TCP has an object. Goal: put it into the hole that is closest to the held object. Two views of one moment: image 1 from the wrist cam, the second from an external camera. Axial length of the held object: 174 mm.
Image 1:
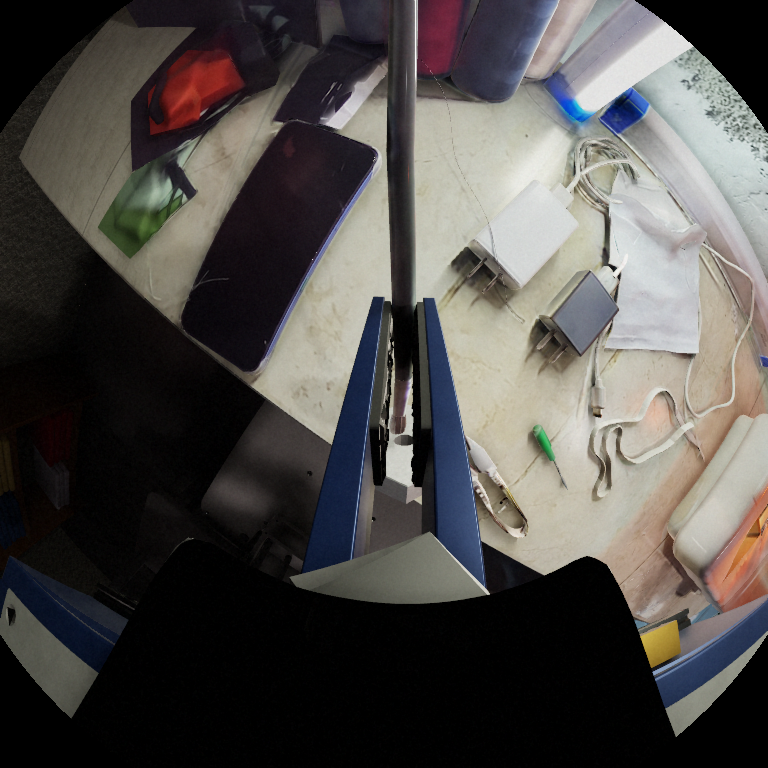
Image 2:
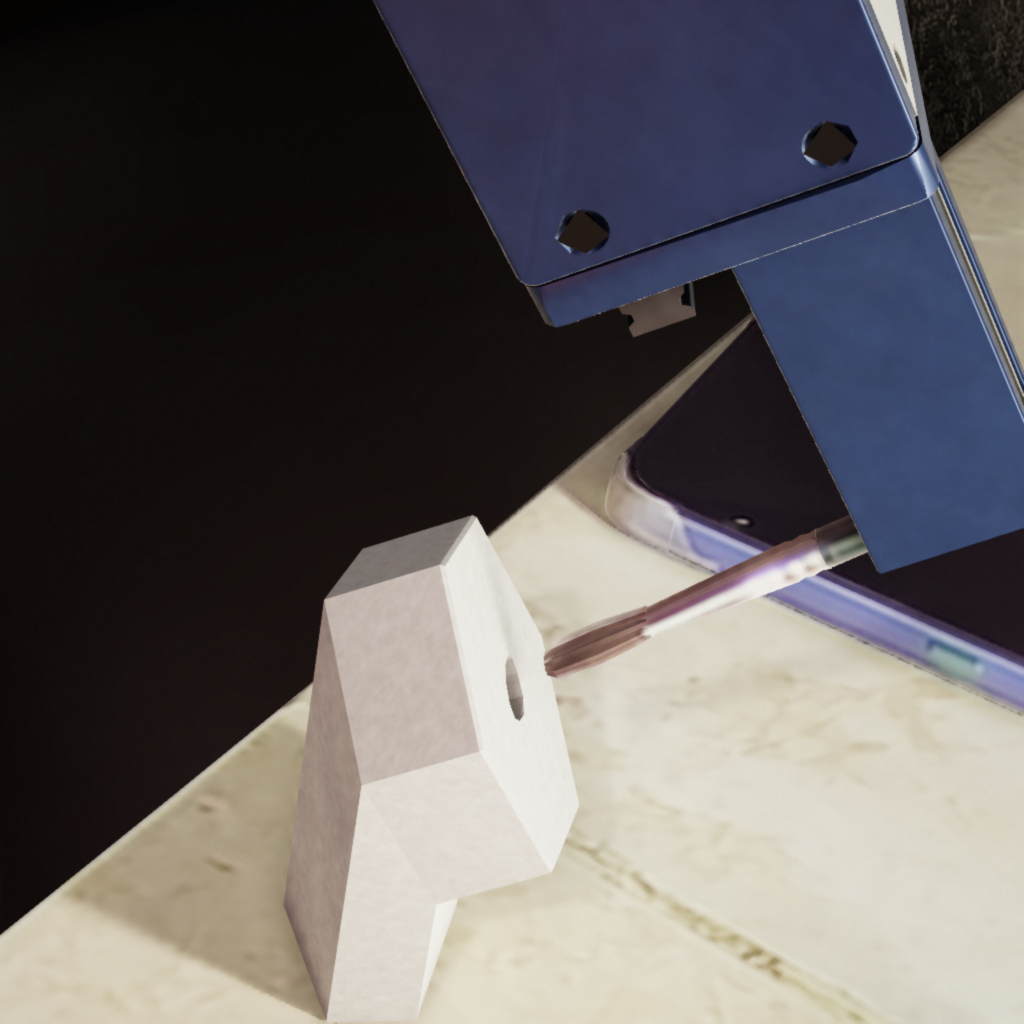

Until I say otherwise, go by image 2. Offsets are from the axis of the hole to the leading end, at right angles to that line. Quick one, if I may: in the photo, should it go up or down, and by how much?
Down, 2.2 mm
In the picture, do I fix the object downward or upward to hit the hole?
Fix it downward in the picture.
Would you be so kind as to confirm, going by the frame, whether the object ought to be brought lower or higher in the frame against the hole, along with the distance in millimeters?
Lower, 2.2 mm
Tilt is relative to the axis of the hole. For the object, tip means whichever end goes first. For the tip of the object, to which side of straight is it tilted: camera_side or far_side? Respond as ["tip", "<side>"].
["tip", "far_side"]
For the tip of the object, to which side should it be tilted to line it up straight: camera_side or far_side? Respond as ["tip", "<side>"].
["tip", "camera_side"]
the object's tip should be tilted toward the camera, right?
yes
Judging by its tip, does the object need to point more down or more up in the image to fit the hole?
up
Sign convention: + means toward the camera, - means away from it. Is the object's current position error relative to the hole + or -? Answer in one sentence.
The error is -.
